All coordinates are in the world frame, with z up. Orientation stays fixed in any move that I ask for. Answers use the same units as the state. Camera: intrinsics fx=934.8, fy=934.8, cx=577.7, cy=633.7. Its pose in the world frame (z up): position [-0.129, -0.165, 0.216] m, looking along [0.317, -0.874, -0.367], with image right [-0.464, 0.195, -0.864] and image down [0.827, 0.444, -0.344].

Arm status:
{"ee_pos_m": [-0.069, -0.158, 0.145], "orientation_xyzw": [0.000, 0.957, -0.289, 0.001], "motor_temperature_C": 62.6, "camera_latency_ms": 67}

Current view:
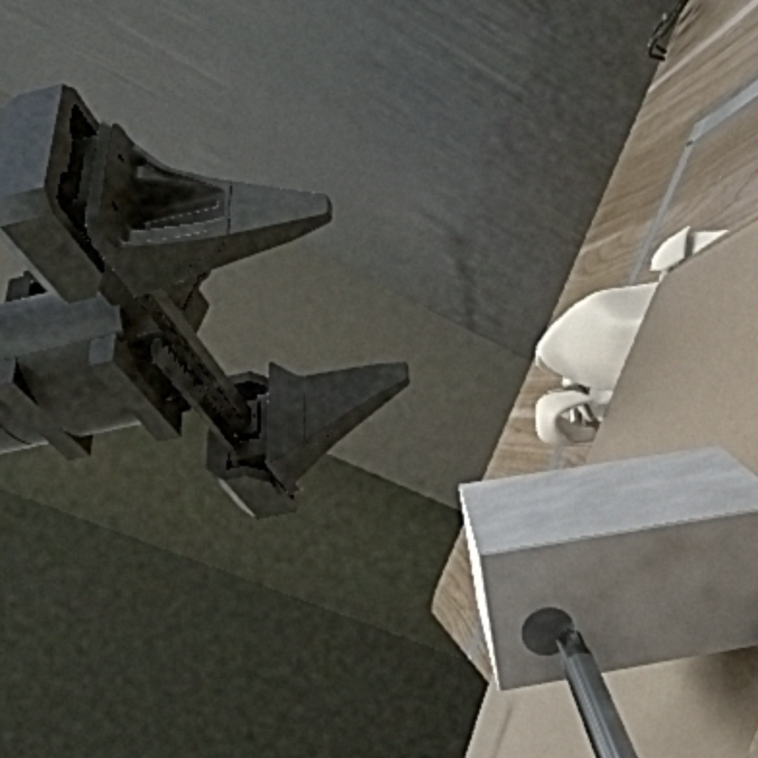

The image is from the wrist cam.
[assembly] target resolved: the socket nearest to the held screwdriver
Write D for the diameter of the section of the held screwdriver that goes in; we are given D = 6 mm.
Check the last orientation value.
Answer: [0.000, 0.957, -0.289, 0.001]
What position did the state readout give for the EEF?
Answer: [-0.069, -0.158, 0.145]
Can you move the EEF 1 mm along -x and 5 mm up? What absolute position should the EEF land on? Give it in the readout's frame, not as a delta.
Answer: [-0.070, -0.158, 0.150]
